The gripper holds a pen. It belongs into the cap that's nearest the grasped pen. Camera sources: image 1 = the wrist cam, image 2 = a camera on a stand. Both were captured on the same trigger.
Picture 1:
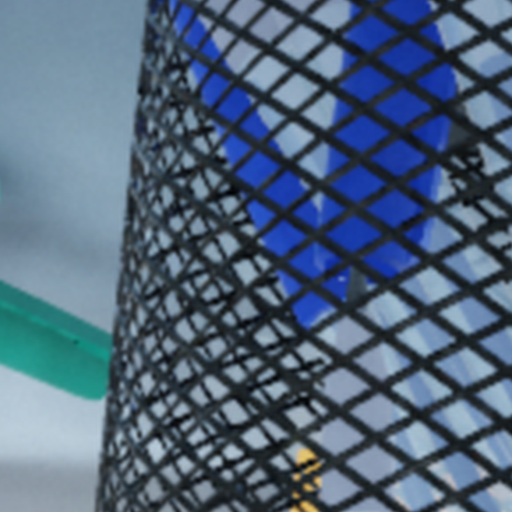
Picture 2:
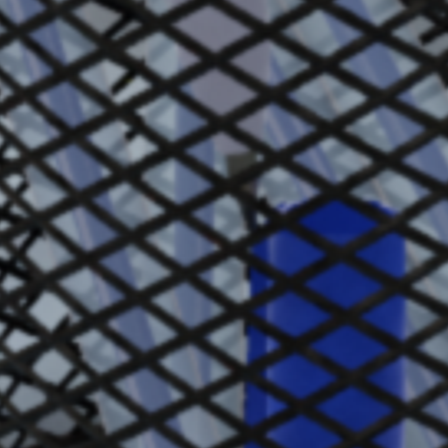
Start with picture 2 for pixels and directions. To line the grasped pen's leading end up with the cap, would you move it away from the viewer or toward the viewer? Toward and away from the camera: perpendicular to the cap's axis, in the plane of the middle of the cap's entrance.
away

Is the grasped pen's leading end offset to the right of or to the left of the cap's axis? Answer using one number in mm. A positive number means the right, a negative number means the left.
-5.8

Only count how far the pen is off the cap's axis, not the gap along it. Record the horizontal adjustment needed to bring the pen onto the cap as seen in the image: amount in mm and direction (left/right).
5.8 mm right

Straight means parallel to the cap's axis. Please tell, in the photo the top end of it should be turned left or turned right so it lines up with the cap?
right

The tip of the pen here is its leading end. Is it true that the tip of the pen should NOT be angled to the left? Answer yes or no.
no
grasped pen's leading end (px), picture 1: x=357, y=252
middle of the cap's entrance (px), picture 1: x=362, y=269
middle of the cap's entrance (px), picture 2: x=337, y=217
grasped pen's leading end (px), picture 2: x=251, y=230
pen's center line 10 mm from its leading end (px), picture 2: x=231, y=90
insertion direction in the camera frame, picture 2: [0.03, 0.95, 0.32]
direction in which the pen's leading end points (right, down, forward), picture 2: [0.16, 0.95, 0.26]
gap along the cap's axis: 1.7 mm
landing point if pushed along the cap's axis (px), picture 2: x=251, y=253
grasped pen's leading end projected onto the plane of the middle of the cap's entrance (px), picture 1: x=359, y=233

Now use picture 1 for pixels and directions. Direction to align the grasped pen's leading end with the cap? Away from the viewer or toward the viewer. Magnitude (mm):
away, 9.4 mm

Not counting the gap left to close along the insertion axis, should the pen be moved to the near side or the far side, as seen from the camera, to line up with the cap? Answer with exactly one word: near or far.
far
